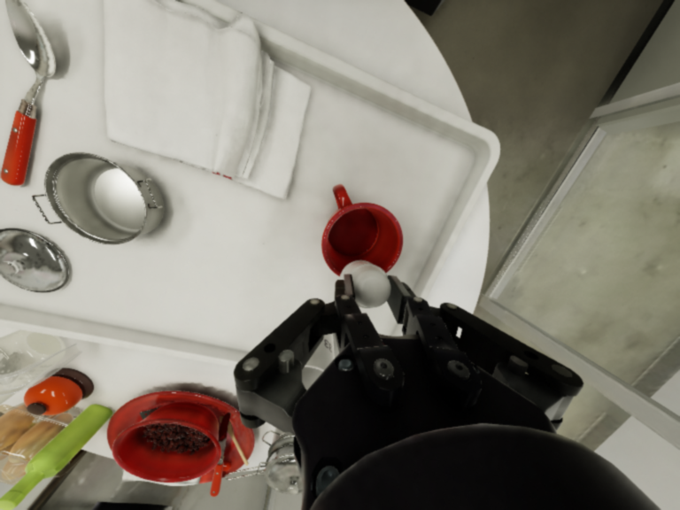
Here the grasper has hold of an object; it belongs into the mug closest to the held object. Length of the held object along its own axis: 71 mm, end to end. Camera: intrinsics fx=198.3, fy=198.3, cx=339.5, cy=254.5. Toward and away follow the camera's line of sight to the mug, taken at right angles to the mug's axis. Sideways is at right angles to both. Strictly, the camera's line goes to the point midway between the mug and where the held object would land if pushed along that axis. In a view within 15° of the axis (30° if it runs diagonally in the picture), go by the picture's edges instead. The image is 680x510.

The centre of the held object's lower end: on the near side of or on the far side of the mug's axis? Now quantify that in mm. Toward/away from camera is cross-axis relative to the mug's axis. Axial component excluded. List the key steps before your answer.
Leading end at x=360, y=281, mug at x=363, y=245
Gap along the axis ≈ 15.7 mm
Pushed straight in, it lands at x=357, y=275
Its miss has a component of 23.9 px to the far side
Scale that way ≈ 0.82 px/mm
Offset = 23.9 / 0.82 = 29.1 mm
So: 29.1 mm to the far side
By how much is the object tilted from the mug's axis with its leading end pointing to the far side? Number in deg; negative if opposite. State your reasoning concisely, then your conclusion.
Leading end at x=360, y=281
50 mm back along its center line: x=369, y=286
If it were straight, that would be at x=370, y=306
The difference has a component of 16.8 px to the near side
At about 1.04 px/mm, that's 16.8 / 1.04 = 16.2 mm
Its rear end leans asin(16.2 / 50) = 19° that way, so its leading end points to the far side
So: 19
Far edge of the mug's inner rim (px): x=378, y=275
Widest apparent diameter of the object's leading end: 42 px
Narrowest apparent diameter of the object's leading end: 41 px
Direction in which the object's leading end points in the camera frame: [-0.04, 0.05, 1.00]
